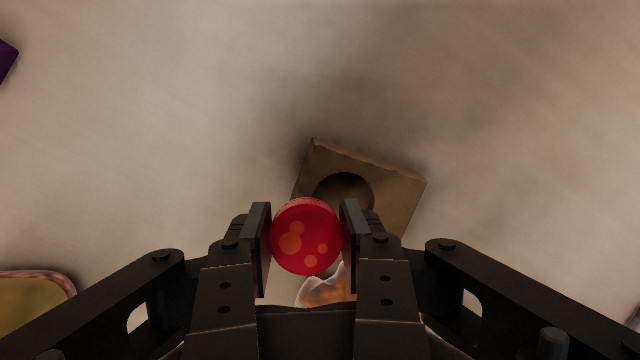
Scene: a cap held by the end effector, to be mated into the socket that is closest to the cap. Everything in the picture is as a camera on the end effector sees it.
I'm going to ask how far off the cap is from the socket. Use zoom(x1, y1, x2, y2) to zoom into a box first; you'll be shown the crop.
zoom(190, 140, 410, 360)
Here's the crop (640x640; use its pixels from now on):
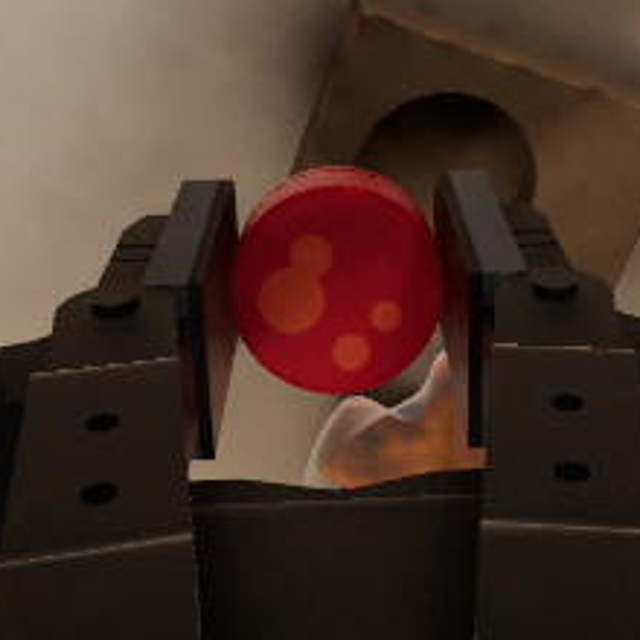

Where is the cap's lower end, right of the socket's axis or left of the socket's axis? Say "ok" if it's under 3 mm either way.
left

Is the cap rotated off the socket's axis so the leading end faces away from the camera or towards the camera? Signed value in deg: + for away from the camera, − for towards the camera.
12

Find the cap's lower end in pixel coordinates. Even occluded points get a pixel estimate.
(336, 265)

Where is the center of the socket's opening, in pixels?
(444, 182)

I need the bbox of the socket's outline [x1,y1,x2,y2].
[351, 93, 536, 266]

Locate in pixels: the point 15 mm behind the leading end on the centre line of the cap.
(338, 291)

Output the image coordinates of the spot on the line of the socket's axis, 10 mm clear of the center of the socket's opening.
(452, 205)

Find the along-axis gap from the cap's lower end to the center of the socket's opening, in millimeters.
30.2 mm

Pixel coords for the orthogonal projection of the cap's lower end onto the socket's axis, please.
(472, 258)

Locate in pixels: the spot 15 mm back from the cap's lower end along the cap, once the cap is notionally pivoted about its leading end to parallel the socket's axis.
(341, 314)
